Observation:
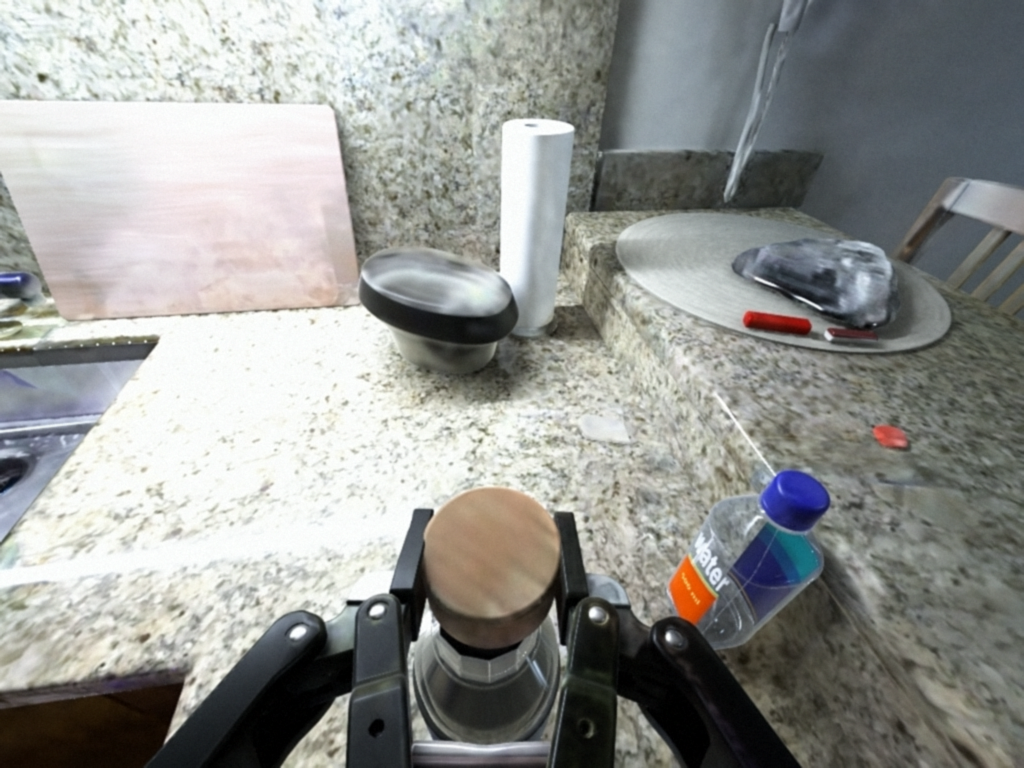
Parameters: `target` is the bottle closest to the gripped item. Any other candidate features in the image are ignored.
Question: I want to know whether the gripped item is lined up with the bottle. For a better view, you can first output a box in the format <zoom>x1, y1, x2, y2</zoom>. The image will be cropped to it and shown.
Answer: <zoom>340, 430, 630, 720</zoom>
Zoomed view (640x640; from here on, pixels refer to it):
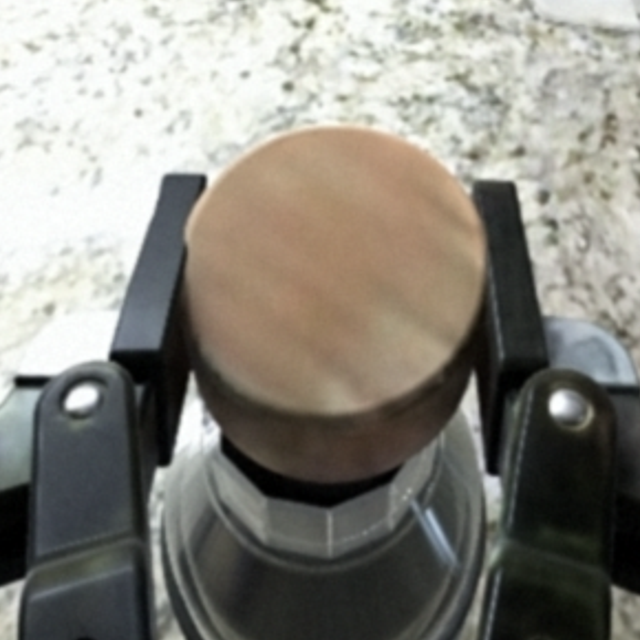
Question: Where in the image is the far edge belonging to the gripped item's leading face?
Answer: [333, 195]
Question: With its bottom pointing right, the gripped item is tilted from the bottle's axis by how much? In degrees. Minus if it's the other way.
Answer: 0.2
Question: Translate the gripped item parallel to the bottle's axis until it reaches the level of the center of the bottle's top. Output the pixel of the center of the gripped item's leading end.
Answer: [334, 341]
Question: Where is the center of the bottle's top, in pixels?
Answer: [321, 376]
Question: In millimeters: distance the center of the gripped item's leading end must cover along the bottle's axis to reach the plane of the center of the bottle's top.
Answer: 6.8 mm
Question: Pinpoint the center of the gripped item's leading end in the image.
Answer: [334, 323]
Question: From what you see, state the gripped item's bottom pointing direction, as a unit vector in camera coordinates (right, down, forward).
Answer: [-0.03, 0.75, 0.66]
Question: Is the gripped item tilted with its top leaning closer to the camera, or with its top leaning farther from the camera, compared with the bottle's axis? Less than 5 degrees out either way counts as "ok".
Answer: ok
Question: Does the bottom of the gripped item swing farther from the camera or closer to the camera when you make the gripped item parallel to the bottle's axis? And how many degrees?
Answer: Closer, 0.6 degrees
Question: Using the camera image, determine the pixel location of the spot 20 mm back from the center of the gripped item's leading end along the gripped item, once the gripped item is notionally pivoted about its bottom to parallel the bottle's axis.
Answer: [335, 261]
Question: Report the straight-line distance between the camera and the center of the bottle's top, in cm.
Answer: 17.1 cm
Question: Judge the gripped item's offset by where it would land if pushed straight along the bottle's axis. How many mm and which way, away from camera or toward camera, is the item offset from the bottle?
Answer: 5.5 mm away from the camera.
